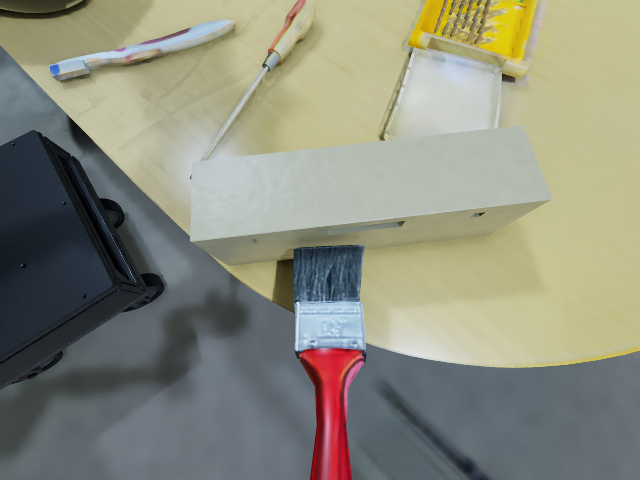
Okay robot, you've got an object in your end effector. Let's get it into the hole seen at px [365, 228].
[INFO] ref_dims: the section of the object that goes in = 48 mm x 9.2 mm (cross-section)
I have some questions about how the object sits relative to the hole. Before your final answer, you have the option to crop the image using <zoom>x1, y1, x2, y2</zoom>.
<zoom>170, 120, 530, 480</zoom>
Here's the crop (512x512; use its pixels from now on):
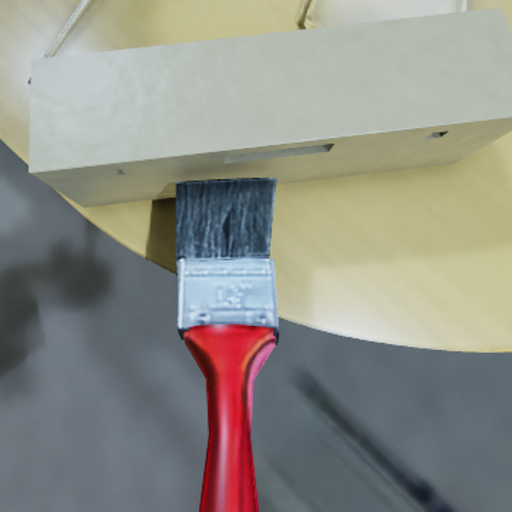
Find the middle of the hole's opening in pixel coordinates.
[278, 153]
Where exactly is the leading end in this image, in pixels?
[226, 184]
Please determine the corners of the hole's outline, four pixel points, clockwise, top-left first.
[224, 156], [335, 143], [329, 151], [224, 163]
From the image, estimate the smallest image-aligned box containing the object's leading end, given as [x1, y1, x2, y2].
[175, 176, 277, 192]
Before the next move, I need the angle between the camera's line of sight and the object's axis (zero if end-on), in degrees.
52
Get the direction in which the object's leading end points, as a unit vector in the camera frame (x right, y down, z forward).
[0.01, -0.77, 0.64]
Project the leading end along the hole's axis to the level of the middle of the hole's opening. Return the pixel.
[224, 169]
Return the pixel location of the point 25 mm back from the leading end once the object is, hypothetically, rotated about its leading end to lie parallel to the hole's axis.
[233, 236]
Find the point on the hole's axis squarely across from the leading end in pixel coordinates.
[281, 169]
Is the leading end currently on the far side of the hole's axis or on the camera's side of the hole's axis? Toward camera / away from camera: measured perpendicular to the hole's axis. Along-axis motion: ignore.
Far side
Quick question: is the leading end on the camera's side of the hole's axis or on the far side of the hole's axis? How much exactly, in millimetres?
11.6 mm to the far side
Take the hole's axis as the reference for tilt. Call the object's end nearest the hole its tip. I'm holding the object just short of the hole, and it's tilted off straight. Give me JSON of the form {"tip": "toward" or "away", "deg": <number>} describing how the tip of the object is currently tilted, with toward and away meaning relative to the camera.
{"tip": "away", "deg": 23}
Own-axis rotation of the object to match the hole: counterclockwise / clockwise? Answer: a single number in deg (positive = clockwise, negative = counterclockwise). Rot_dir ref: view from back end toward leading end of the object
2
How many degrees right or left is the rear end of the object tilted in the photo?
4° left.
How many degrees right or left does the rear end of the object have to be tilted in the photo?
4° right.
